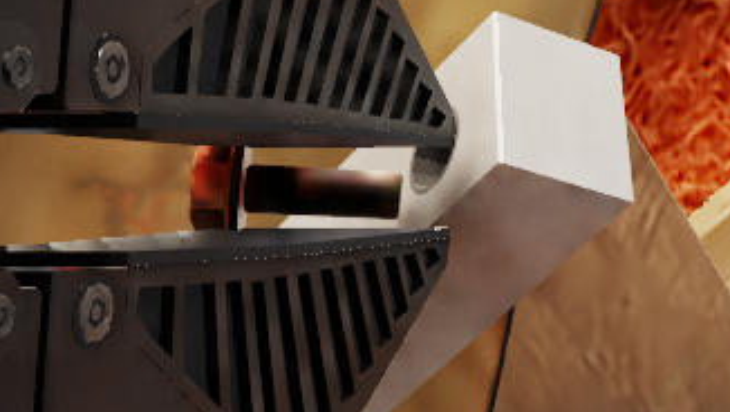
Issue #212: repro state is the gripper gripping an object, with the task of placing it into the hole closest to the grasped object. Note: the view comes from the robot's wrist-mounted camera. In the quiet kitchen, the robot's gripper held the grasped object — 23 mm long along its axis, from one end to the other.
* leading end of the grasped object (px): (401, 195)
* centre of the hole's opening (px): (433, 150)
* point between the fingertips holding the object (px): (333, 187)
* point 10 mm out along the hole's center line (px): (358, 127)
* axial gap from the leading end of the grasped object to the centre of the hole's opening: 3 mm
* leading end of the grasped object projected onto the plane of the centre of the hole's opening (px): (421, 201)

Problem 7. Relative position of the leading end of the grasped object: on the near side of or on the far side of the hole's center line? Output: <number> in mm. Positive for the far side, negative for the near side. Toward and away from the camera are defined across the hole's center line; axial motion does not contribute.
-1

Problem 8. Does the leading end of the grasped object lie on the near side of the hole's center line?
yes

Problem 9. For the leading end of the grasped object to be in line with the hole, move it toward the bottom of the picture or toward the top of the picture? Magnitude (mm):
up, 6 mm

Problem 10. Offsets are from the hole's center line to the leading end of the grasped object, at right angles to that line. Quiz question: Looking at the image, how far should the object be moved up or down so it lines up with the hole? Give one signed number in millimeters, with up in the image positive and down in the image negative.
+6 mm

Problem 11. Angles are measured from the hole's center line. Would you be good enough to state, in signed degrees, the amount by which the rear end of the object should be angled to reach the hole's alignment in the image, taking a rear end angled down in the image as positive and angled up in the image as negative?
-15°

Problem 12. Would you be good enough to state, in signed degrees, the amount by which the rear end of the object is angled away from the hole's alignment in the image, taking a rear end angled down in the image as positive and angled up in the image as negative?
+15°

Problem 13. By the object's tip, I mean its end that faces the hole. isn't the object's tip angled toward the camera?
yes

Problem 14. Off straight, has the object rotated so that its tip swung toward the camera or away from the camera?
Toward the camera
